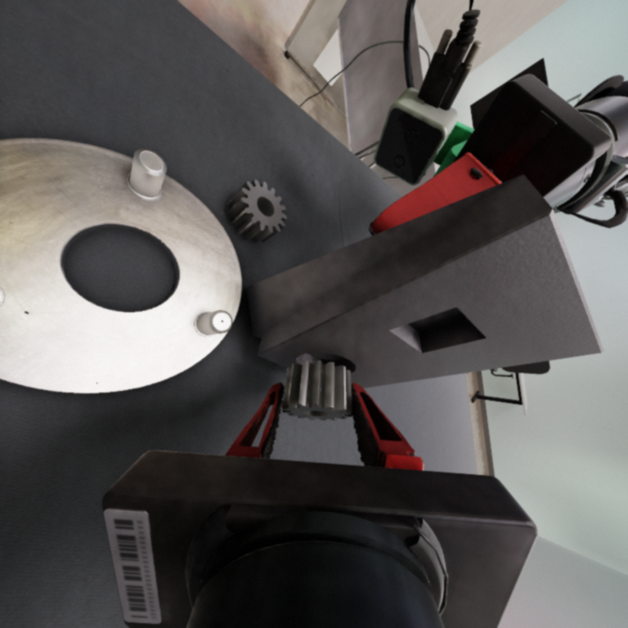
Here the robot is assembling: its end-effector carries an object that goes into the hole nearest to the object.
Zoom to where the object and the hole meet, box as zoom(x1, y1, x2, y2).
zoom(220, 300, 370, 450)
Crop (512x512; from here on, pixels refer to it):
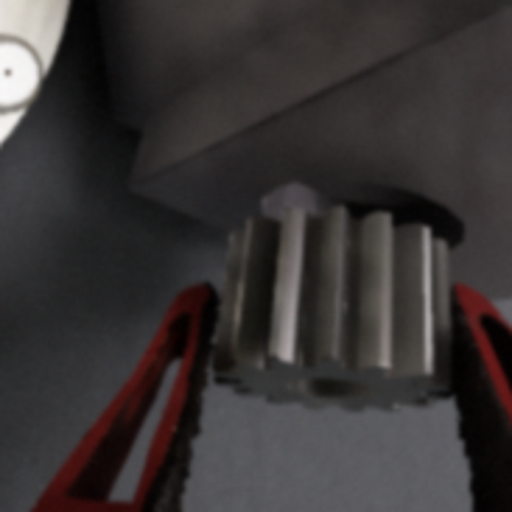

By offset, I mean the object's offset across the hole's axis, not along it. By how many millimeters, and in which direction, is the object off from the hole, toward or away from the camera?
9.1 mm toward the camera

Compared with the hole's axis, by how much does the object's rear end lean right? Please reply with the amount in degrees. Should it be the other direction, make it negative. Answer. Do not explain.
4.7

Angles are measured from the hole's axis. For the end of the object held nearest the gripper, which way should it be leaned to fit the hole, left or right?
left

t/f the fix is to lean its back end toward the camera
false

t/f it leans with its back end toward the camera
true

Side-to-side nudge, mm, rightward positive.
3.9 mm
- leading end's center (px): (339,249)
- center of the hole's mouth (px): (361,223)
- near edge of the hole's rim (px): (368,181)
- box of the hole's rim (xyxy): [262, 179, 464, 259]
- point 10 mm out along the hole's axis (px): (355,270)
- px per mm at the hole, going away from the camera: 1.7
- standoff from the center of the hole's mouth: 9.3 mm
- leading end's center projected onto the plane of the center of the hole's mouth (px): (345,204)
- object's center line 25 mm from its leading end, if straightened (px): (320,386)
